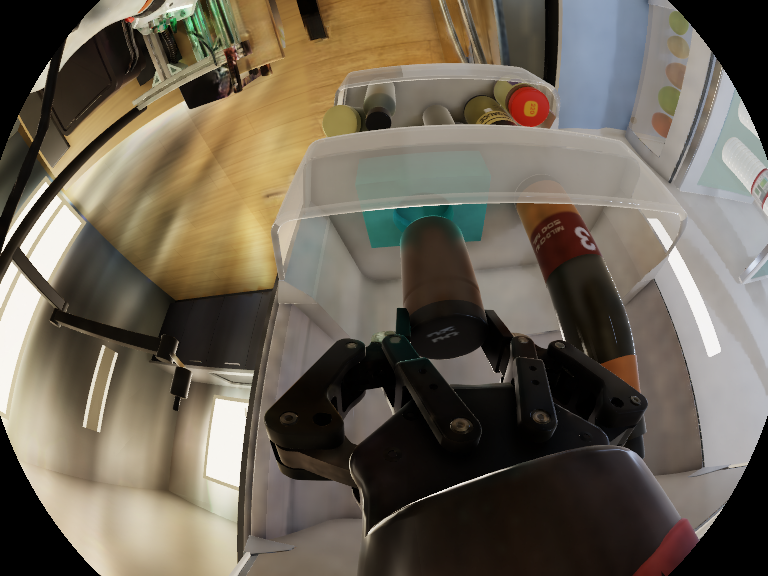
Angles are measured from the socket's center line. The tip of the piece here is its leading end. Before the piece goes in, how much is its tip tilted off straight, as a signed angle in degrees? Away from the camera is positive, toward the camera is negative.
+9°
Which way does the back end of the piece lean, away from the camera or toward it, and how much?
Toward the camera, 9 degrees.
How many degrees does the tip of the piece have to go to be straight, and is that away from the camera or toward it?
9°, toward the camera
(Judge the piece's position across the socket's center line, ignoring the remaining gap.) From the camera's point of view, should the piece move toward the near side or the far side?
Toward the near side.
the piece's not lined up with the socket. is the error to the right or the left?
to the right
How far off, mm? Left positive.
-4 mm
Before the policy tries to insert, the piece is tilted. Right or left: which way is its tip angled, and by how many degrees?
Left, 2 degrees
